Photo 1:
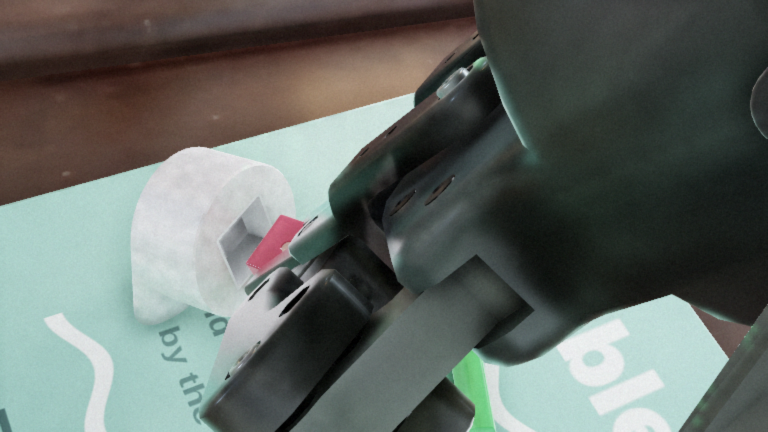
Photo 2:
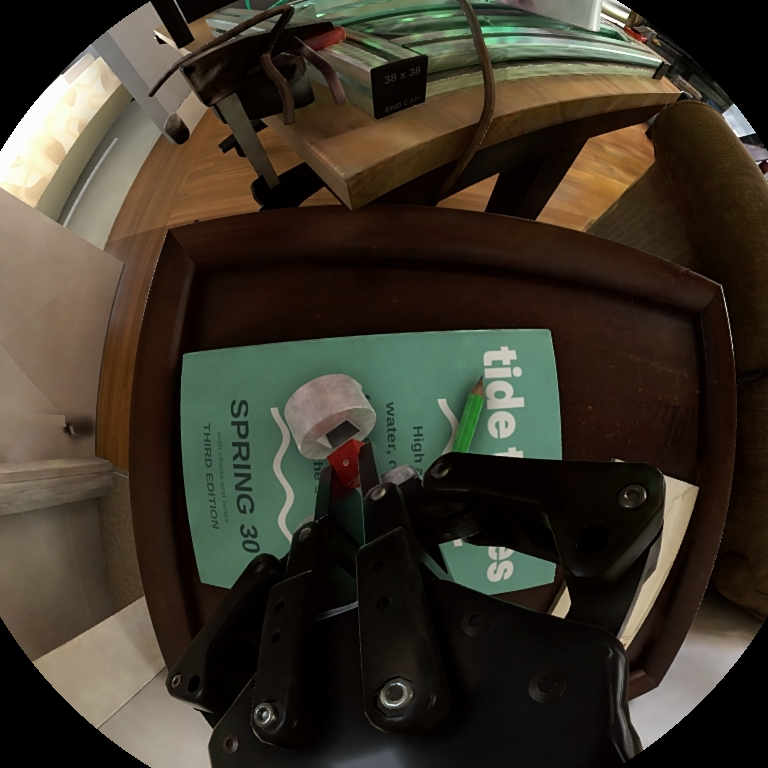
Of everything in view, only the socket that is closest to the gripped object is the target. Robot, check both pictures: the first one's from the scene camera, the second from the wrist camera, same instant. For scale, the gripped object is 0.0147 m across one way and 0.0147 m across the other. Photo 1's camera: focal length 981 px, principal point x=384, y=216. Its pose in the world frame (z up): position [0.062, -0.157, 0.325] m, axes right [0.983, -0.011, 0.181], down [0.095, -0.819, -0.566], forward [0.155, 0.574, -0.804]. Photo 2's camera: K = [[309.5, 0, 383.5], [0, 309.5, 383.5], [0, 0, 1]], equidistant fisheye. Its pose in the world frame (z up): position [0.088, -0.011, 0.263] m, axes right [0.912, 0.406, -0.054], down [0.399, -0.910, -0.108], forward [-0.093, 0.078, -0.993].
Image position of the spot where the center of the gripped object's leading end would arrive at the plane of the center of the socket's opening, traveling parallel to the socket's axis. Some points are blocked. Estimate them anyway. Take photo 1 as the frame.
x=250, y=248
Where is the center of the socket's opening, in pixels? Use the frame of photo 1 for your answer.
x=248, y=241
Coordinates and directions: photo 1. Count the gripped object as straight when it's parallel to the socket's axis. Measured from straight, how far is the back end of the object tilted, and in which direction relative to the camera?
3°, toward the camera
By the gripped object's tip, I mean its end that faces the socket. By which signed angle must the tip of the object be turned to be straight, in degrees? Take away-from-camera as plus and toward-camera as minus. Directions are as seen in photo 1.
-3°
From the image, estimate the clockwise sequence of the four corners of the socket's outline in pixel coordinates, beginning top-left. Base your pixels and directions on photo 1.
x=258, y=195, x=276, y=241, x=238, y=287, x=218, y=240
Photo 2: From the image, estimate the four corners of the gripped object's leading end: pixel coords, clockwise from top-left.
x=325, y=456, x=351, y=437, x=369, y=443, x=344, y=461
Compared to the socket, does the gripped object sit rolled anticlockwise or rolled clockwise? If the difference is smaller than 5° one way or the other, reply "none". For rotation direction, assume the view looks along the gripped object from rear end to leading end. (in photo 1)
Anticlockwise
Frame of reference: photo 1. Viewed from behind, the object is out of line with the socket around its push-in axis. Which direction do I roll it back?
Clockwise
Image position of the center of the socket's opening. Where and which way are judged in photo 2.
x=339, y=435
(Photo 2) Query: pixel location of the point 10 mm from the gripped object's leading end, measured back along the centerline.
x=357, y=469
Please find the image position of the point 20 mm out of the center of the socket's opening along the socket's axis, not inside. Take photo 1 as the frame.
x=317, y=263
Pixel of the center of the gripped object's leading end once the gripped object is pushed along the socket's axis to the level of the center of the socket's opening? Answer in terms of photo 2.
x=340, y=437
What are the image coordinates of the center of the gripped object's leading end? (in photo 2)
x=348, y=450
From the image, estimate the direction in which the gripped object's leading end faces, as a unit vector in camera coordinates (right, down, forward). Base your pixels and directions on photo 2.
[-0.44, -0.73, 0.53]
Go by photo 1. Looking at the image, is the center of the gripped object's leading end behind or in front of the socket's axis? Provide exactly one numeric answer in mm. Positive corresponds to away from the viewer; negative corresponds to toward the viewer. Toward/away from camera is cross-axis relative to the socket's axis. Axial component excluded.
1.6
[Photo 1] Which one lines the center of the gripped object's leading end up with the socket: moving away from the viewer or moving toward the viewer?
Toward
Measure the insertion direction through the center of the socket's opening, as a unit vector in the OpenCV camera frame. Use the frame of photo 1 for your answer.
[-0.84, -0.24, 0.48]
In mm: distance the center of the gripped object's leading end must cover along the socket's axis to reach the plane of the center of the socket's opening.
7.2 mm
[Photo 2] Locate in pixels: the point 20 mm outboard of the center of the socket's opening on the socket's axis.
x=360, y=473
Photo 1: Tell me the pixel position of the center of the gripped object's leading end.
x=274, y=255
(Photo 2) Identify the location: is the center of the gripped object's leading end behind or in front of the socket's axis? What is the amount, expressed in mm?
Behind, 2.1 mm
